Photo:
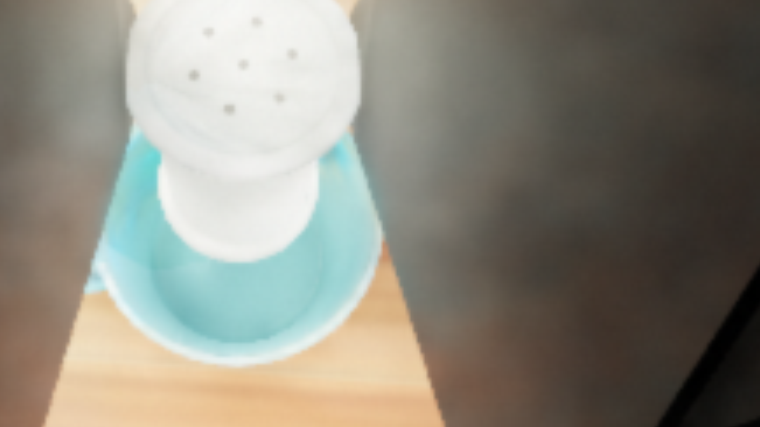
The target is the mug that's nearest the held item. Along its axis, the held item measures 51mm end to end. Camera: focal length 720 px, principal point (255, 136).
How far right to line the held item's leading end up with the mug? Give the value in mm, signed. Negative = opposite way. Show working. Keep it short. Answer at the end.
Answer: Lower end at (238, 185), mug at (237, 212)
Gap along the axis ≈ 10.3 mm
Pushed straight in, it lands at (238, 201)
Its miss has a component of 1.4 px right
Scale that way ≈ 4.96 px/mm
Offset = 1.4 / 4.96 = 0.3 mm
Answer: -0.3
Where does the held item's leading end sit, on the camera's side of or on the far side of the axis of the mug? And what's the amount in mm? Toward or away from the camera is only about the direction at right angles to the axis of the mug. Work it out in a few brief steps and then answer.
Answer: Lower end at (238, 185), mug at (237, 212)
Gap along the axis ≈ 10.3 mm
Pushed straight in, it lands at (238, 201)
Its miss has a component of 11.2 px away from the camera
Scale that way ≈ 4.77 px/mm
Offset = 11.2 / 4.77 = 2.3 mm
Answer: far side, 2.3 mm
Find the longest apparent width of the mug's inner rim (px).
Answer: 275 px
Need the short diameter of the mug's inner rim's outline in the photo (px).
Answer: 265 px
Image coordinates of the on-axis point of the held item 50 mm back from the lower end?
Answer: (243, 65)
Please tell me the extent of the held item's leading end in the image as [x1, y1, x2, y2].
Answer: [160, 113, 315, 262]
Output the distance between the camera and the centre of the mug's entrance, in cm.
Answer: 14.6 cm
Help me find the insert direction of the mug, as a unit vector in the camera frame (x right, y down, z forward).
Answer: [-0.01, 0.38, 0.93]
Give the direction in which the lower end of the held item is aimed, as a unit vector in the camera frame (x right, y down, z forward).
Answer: [-0.03, 0.36, 0.93]
